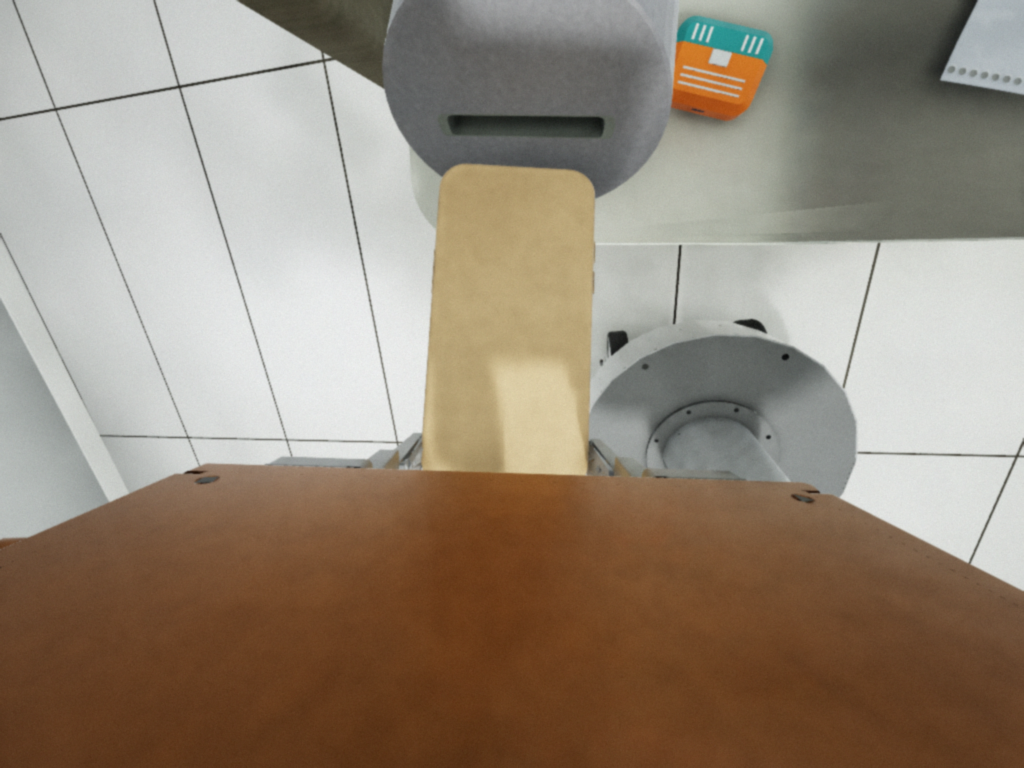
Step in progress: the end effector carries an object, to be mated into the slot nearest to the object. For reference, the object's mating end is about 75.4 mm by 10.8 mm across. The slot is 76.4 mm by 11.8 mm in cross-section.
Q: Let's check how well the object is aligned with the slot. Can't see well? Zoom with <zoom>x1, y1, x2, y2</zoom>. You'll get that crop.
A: <zoom>210, 10, 730, 530</zoom>
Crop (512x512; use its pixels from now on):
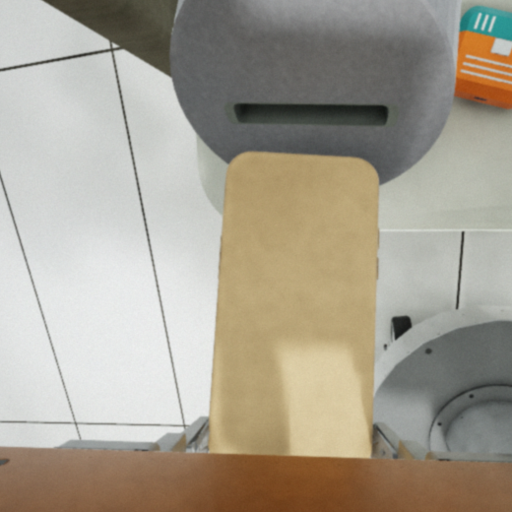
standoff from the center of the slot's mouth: 20.7 mm
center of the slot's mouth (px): (309, 114)
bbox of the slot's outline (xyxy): [232, 103, 389, 125]
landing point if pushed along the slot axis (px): (308, 121)
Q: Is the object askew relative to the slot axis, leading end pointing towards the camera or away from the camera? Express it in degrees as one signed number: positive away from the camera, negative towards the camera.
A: -2
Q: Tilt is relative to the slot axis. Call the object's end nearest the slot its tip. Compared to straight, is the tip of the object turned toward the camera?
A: Yes
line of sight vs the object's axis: 55°
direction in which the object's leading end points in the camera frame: [0.05, -0.99, 0.10]
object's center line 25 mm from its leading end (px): (301, 206)
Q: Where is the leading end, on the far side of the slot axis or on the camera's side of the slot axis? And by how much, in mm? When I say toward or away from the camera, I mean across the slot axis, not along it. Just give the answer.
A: 4.3 mm to the far side
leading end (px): (303, 158)
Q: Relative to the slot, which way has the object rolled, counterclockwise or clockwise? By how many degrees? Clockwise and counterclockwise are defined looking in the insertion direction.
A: 8° clockwise
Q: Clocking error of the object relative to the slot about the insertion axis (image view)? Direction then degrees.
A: CW 8 deg
